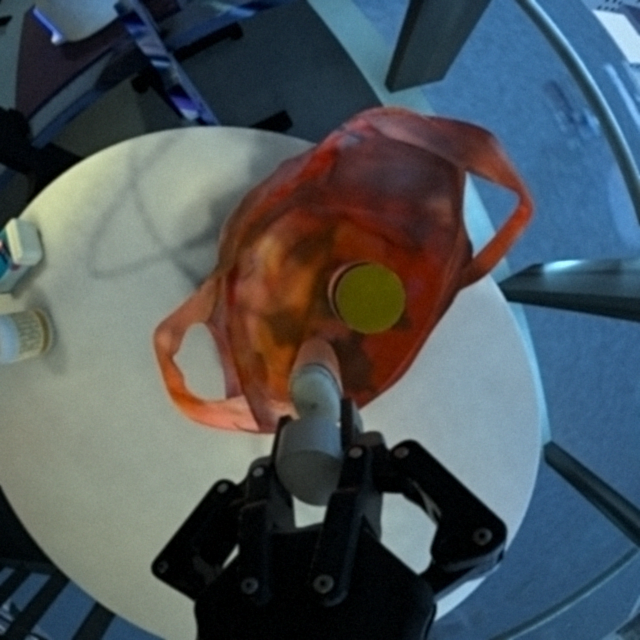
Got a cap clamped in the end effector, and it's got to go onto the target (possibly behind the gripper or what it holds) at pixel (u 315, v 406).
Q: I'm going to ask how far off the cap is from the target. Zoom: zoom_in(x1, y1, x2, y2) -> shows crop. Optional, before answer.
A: zoom_in(240, 350, 380, 490)
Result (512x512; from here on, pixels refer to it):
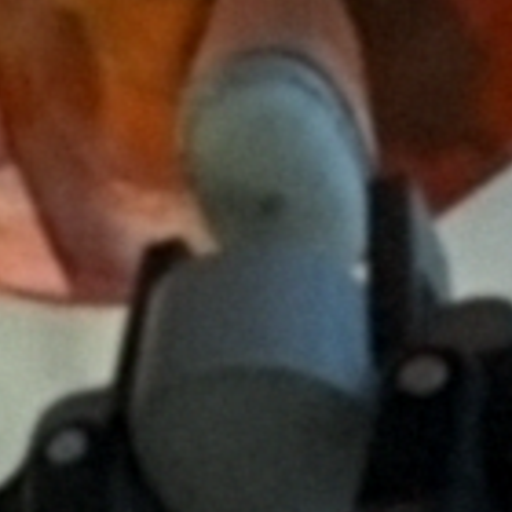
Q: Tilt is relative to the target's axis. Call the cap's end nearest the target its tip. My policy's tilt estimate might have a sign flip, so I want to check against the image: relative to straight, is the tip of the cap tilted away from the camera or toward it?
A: The tip is tilted toward the camera.
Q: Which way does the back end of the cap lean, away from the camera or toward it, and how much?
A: Away from the camera, 16 degrees.
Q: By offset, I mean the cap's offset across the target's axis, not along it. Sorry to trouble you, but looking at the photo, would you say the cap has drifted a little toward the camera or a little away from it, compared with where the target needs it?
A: away
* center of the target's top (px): (276, 208)
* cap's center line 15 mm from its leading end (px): (281, 446)
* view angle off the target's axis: 23°
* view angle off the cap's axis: 46°
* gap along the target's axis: 34.9 mm
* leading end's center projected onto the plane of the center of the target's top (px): (289, 255)
